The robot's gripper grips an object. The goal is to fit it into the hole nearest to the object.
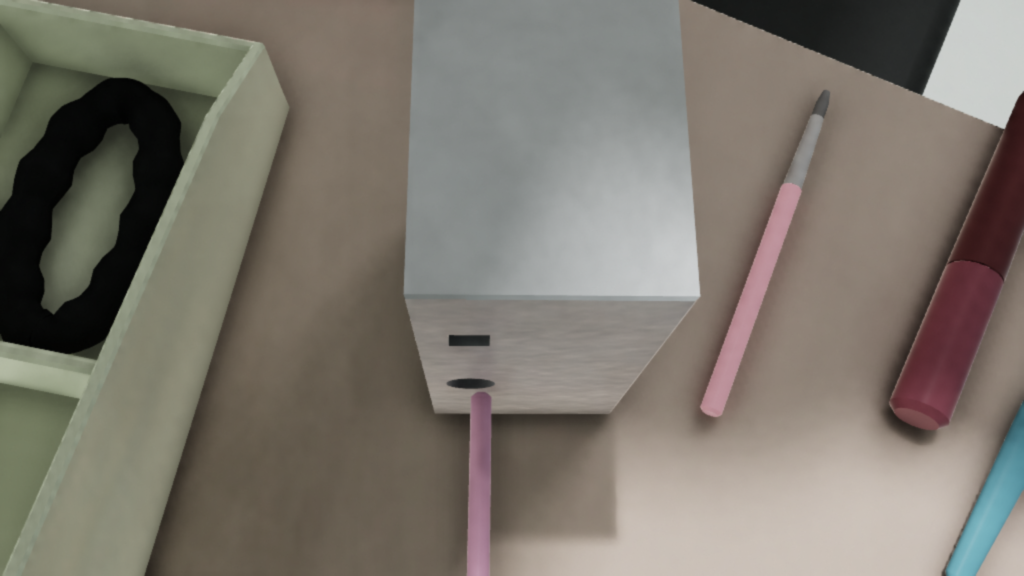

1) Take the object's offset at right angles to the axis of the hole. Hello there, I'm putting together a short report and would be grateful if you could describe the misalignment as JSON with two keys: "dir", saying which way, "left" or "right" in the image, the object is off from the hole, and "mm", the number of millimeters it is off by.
{"dir": "right", "mm": 2.2}

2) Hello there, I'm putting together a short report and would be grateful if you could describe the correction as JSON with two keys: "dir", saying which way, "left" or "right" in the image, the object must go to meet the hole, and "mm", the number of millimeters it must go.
{"dir": "left", "mm": 2.2}

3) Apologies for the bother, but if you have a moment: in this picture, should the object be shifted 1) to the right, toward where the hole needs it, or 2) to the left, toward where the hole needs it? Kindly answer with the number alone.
2

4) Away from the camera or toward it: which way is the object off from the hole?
away

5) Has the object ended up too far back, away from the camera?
Yes

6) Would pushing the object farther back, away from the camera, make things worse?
Yes

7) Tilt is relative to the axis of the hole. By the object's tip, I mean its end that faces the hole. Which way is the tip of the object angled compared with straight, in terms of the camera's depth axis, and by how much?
Away from the camera, 10°
